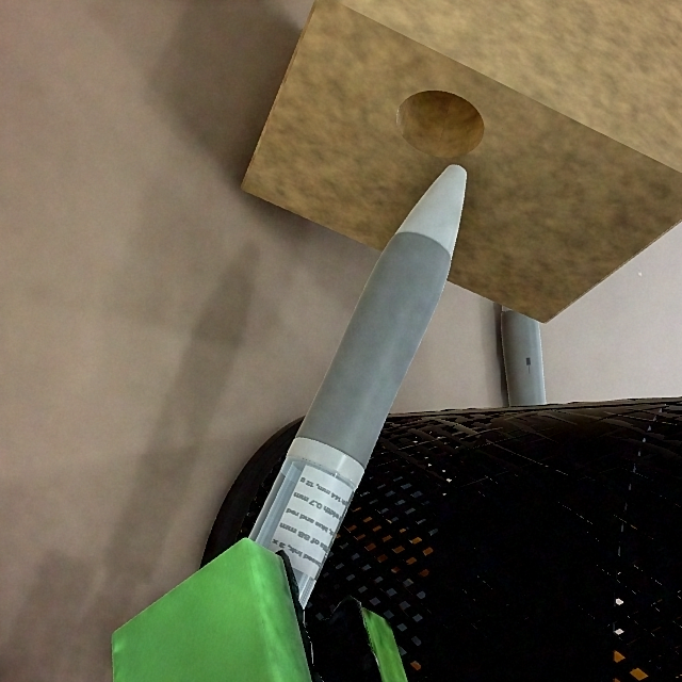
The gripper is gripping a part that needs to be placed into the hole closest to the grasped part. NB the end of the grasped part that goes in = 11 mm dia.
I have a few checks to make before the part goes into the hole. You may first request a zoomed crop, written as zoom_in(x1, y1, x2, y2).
zoom_in(260, 20, 640, 400)
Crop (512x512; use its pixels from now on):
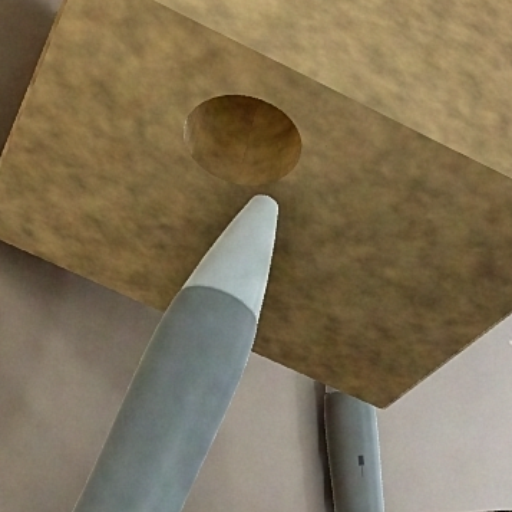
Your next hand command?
Swing the part's back end 8° right and 8° closer to the camera, pivoting on its leading end. Move the part 5 mm left and 3 mm closer to the camera. Then push it straight in.
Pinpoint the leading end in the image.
(265, 203)
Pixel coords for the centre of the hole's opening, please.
(241, 141)
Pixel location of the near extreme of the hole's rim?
(253, 96)
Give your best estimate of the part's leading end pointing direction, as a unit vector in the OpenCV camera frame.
[0.40, -0.85, 0.34]
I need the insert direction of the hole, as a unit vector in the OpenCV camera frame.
[0.26, -0.84, 0.48]
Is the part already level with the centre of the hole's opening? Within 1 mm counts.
no
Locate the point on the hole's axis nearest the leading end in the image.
(232, 173)
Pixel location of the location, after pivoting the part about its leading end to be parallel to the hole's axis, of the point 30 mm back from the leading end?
(210, 414)
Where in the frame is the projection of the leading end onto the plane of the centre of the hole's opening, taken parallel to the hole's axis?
(273, 171)
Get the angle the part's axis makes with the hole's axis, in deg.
11°
